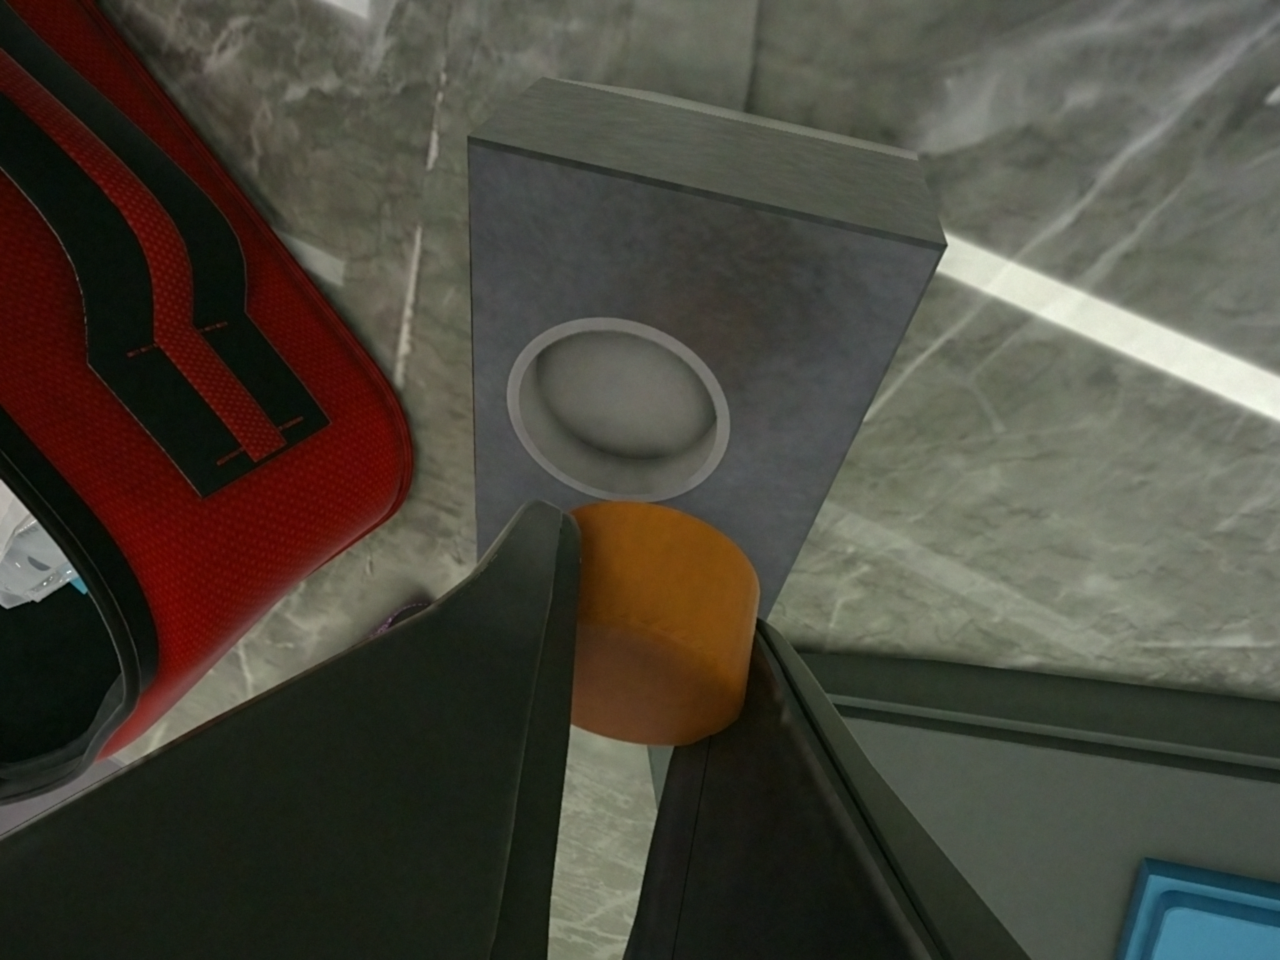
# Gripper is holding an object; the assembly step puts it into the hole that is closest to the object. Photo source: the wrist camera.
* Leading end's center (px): [646, 580]
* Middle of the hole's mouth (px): [616, 420]
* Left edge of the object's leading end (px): [540, 546]
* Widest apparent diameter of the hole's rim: 203 px
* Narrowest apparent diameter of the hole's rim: 158 px
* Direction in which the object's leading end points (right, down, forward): [0.22, -0.68, 0.69]
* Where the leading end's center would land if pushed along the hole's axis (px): [677, 445]
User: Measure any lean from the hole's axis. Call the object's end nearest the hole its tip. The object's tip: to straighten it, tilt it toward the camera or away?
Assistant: Away, by 2.8°.
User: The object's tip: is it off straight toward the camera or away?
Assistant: Toward, by 2.8°.
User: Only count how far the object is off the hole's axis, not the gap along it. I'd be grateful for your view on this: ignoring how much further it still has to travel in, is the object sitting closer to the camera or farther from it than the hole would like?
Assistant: farther
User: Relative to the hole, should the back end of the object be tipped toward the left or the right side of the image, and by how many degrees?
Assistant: Toward the right side, 1.6 degrees
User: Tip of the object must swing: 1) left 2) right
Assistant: 1
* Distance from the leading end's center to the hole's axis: 10 mm
